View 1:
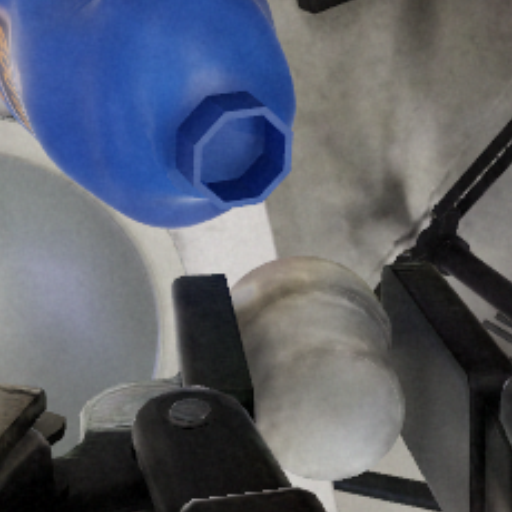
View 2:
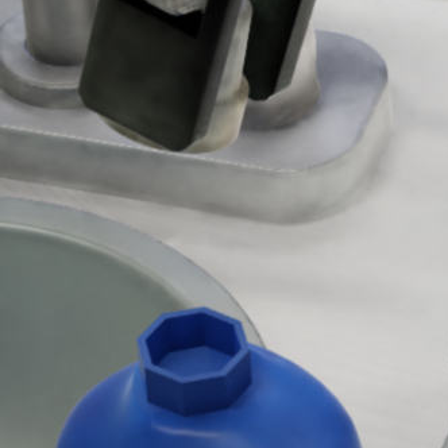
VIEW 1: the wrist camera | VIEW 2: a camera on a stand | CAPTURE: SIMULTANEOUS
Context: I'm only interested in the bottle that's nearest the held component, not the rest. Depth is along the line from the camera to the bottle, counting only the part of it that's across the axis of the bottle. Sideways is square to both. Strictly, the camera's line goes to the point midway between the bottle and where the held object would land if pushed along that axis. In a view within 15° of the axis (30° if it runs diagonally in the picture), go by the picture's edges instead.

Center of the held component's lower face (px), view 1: (297, 334)
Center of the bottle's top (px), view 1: (243, 159)
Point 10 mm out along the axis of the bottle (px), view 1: (269, 183)
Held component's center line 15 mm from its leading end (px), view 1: (316, 383)
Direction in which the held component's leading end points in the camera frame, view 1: [0.02, -0.25, 0.97]
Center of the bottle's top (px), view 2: (192, 343)
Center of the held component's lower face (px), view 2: (165, 118)
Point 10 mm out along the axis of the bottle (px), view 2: (188, 300)
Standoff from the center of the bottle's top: 39.6 mm
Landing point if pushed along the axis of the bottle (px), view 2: (181, 295)
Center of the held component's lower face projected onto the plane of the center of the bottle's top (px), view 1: (190, 213)
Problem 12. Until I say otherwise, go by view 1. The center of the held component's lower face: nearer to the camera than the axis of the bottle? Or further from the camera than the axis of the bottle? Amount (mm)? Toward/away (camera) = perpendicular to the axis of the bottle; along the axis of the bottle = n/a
0.4 mm further
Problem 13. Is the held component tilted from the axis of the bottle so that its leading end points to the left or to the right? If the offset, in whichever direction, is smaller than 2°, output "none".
Right
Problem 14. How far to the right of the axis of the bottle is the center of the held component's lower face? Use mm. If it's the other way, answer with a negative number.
-13.1
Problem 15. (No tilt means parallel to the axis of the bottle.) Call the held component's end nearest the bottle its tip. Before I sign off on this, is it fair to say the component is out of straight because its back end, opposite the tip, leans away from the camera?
No
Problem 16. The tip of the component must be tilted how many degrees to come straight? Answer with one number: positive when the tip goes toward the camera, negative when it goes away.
+18°
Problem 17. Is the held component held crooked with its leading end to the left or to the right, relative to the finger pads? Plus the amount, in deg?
1° right
